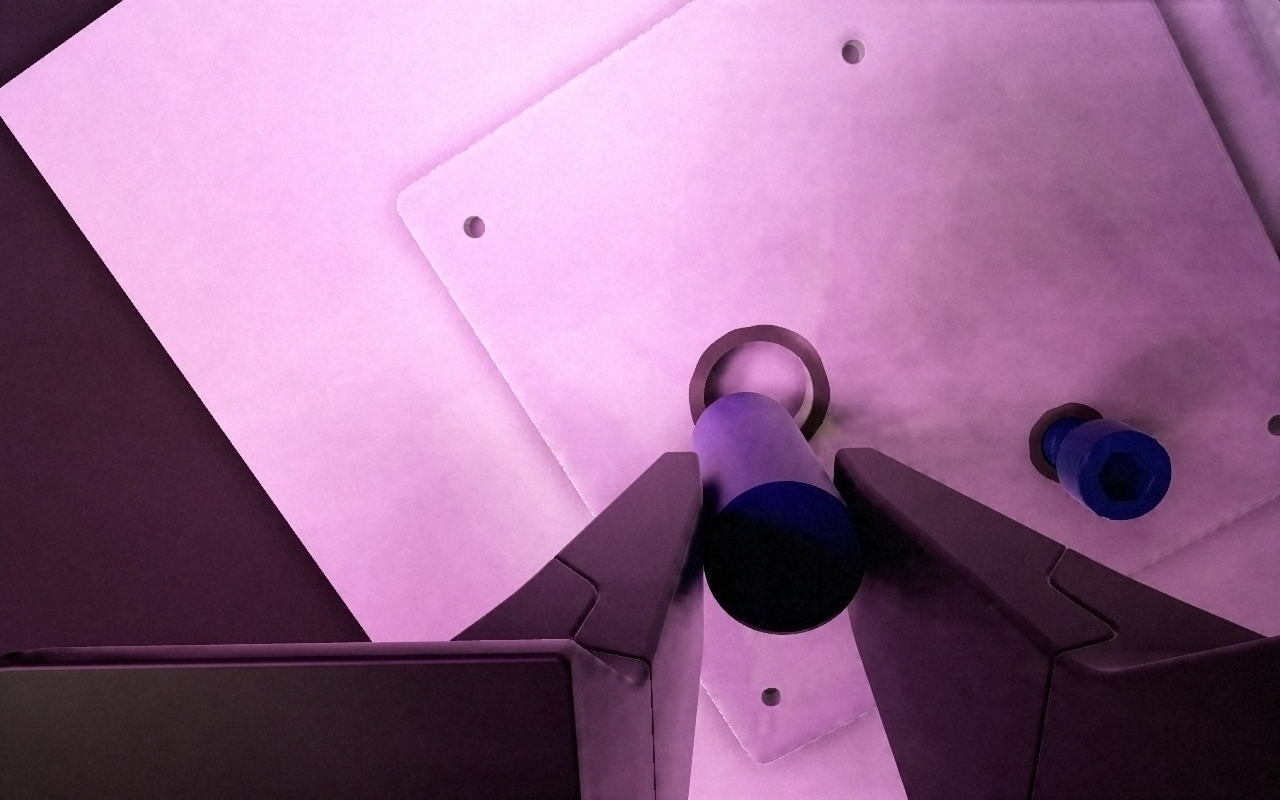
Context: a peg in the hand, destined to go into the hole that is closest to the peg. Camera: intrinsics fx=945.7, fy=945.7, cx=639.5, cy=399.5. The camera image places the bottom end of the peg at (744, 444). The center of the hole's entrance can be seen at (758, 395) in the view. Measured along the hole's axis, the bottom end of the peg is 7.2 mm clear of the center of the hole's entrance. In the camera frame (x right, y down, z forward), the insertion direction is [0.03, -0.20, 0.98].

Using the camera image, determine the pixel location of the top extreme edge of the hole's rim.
(760, 340)
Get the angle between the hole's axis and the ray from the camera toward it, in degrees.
12°
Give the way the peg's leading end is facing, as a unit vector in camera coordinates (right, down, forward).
[0.02, -0.19, 0.98]
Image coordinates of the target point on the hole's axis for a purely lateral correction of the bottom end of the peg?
(763, 405)
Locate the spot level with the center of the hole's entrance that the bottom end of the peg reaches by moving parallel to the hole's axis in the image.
(741, 432)
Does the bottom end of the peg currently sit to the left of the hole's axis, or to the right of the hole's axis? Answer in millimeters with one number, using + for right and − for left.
-3
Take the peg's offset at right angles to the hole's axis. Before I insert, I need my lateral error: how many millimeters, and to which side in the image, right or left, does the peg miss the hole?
3 mm, left
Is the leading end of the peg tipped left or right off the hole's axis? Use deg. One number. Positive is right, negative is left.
0
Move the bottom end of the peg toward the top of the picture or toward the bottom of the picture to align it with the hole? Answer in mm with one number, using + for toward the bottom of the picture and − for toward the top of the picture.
-6
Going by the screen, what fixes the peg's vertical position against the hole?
Bring it higher
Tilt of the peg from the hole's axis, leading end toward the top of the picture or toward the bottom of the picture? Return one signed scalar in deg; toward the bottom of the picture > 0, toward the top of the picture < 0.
1
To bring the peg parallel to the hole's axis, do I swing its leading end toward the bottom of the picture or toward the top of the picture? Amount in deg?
Up, 1°
